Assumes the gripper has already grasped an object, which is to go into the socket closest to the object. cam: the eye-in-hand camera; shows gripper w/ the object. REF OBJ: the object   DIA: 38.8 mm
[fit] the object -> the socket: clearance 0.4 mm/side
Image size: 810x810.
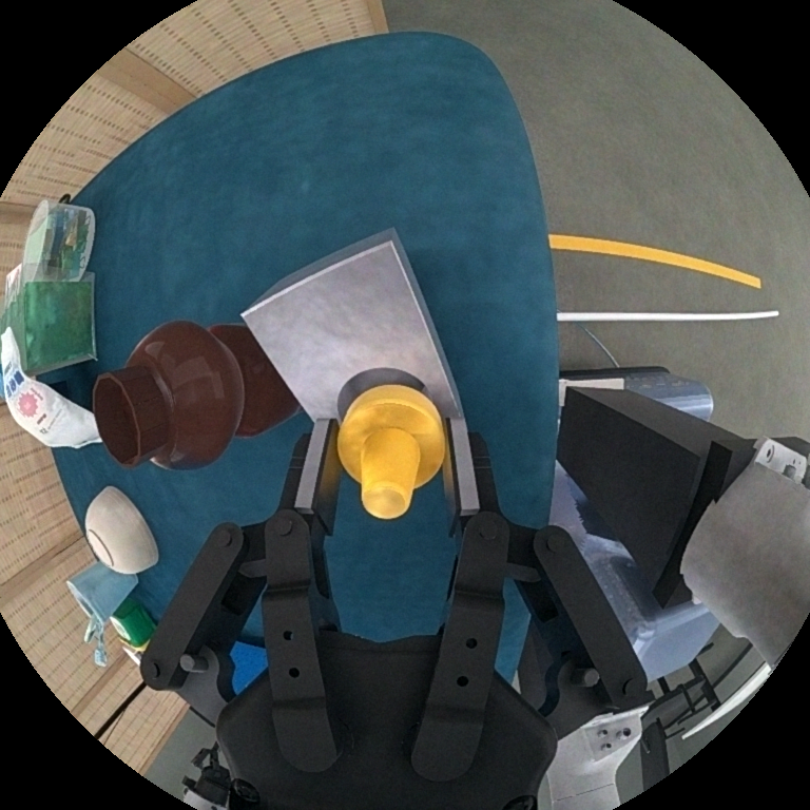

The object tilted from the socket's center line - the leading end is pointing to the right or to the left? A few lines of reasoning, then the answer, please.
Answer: Leading end at [393, 429]
30 mm back along its center line: [388, 472]
If it were straight, that would be at [392, 490]
The difference has a component of 4.0 px to the left
At about 3.09 px/mm, that's 4.0 / 3.09 = 1.3 mm
Its rear end leans asin(1.3 / 30) = 2° that way, so its leading end points to the right
=> right

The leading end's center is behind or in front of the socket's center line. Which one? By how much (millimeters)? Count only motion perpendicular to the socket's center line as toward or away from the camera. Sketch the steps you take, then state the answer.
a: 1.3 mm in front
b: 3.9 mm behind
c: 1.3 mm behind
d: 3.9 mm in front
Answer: Leading end at [393, 429], socket at [384, 408]
Gap along the axis ≈ 8.0 mm
Pushed straight in, it lands at [393, 416]
Its miss has a component of 7.3 px away from the viewer
Scale that way ≈ 1.86 px/mm
Offset = 7.3 / 1.86 = 3.9 mm
=> b

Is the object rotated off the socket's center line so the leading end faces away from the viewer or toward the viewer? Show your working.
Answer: Leading end at [393, 429]
30 mm back along its center line: [388, 472]
If it were straight, that would be at [392, 490]
The difference has a component of 14.6 px toward the viewer
At about 1.88 px/mm, that's 14.6 / 1.88 = 7.8 mm
Its rear end leans asin(7.8 / 30) = 15° that way, so its leading end points away from the viewer
=> away

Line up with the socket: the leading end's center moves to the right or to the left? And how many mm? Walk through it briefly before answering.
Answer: Leading end at [393, 429], socket at [384, 408]
Gap along the axis ≈ 8.0 mm
Pushed straight in, it lands at [393, 416]
Its miss has a component of 8.7 px to the right
Scale that way ≈ 2.41 px/mm
Offset = 8.7 / 2.41 = 3.6 mm
=> 3.6 mm left
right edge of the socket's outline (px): [432, 410]
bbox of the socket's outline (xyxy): [337, 367, 433, 443]
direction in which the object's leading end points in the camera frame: [0.01, -0.39, 0.92]
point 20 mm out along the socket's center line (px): [383, 443]
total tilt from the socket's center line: 15°
